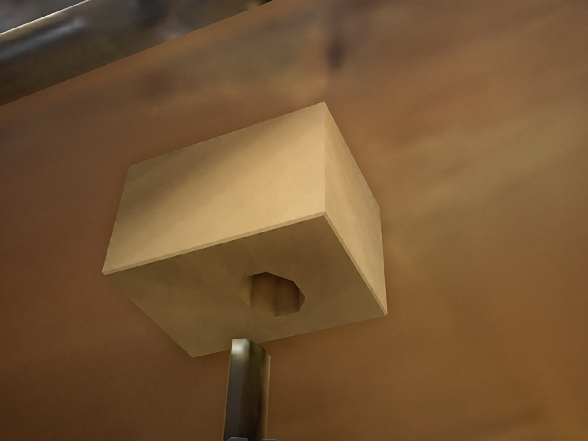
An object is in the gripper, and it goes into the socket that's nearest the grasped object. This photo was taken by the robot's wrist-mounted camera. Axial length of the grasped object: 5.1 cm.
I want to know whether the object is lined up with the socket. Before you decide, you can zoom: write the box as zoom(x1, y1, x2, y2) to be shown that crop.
zoom(120, 151, 410, 441)
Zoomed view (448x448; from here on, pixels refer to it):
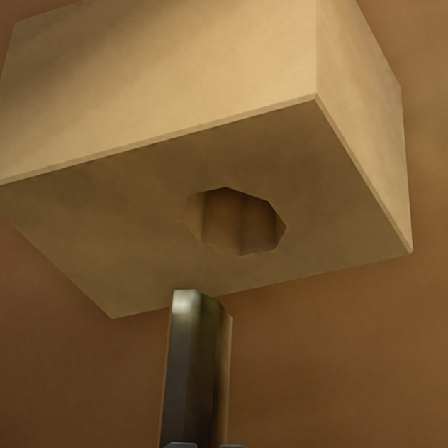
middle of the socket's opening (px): (233, 222)
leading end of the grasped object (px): (201, 305)
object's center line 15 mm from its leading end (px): (193, 423)
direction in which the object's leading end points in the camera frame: [0.02, -0.74, 0.68]
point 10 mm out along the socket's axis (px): (229, 290)
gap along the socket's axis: 12.3 mm
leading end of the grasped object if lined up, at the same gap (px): (228, 307)
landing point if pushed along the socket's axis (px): (207, 221)
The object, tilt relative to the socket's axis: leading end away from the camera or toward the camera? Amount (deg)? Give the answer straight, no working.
away, 1 degree
